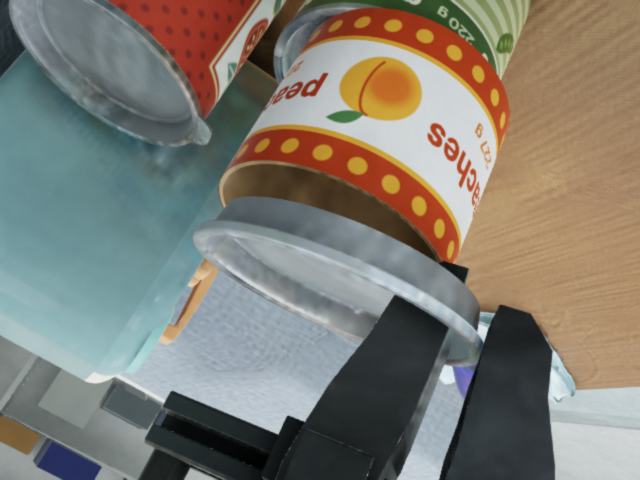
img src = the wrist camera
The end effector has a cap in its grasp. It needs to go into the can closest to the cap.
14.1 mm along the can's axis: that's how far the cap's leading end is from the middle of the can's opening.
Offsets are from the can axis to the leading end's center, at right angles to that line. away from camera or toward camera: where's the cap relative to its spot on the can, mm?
toward camera, 23.7 mm
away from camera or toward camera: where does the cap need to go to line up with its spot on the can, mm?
away from camera, 23.7 mm
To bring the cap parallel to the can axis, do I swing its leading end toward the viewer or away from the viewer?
Away
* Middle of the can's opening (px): (328, 241)
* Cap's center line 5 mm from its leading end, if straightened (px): (339, 285)
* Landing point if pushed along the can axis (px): (372, 216)
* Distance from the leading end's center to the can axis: 24.7 mm
